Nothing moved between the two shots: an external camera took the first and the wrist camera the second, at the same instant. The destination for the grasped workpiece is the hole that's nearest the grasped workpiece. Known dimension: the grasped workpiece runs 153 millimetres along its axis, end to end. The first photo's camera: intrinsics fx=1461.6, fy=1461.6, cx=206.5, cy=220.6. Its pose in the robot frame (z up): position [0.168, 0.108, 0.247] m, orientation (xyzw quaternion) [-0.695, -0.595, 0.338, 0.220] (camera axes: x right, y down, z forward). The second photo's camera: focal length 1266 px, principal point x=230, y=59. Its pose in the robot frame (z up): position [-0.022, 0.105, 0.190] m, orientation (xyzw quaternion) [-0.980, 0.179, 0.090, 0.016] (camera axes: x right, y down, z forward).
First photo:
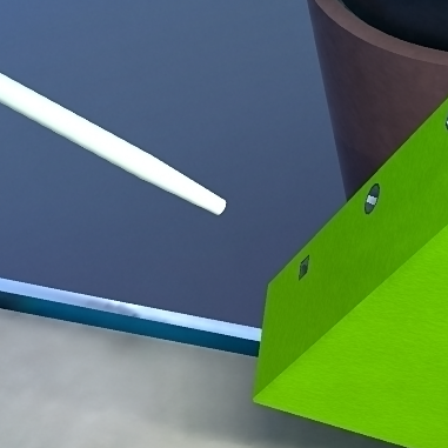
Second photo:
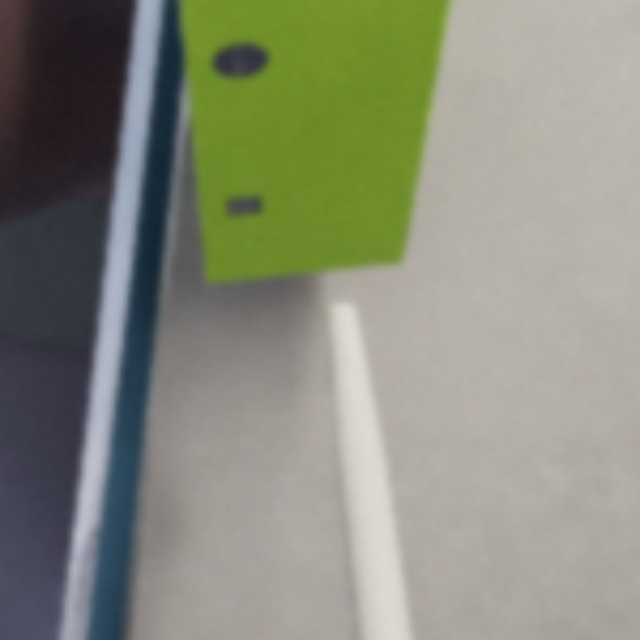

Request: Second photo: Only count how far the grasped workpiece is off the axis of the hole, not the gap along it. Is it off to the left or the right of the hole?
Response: right
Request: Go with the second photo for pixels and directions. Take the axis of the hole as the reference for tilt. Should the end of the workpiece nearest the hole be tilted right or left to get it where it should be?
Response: left
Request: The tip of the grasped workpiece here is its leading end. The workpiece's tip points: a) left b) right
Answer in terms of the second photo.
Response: b
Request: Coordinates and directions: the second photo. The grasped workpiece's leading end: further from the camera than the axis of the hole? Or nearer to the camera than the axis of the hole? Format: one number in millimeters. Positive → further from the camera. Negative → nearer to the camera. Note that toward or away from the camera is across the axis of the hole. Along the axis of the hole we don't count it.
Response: 9.3
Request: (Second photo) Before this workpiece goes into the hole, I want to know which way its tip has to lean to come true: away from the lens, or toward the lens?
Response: Toward the lens
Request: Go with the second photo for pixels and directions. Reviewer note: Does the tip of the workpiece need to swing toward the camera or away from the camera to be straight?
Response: The tip needs to swing 13° toward the camera.
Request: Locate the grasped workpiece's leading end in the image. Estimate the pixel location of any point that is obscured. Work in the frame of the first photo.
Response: x=222, y=208
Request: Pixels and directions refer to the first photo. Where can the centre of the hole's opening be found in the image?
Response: x=372, y=198
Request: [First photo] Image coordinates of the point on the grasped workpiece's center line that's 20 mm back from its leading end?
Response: x=138, y=162
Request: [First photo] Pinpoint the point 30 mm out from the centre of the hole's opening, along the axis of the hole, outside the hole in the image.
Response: x=233, y=152
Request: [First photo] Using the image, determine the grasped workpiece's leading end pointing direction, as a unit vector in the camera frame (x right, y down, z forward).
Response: [0.81, 0.44, 0.39]
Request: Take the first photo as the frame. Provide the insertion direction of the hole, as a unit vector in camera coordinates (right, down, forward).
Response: [0.92, 0.30, 0.24]
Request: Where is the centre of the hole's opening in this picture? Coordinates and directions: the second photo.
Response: x=240, y=61
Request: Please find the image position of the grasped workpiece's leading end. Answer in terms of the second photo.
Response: x=340, y=309
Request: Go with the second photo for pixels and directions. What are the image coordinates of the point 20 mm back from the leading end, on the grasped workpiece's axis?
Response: x=362, y=477
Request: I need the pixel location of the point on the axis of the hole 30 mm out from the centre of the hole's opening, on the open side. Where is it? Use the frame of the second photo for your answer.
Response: x=272, y=299
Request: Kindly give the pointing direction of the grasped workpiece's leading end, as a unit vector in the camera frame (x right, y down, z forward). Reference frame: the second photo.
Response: [-0.04, -0.65, 0.76]
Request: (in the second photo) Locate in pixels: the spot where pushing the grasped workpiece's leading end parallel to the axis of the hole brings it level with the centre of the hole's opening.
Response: x=304, y=97
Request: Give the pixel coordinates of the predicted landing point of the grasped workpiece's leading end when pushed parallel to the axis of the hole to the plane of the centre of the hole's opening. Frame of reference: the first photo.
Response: x=349, y=250
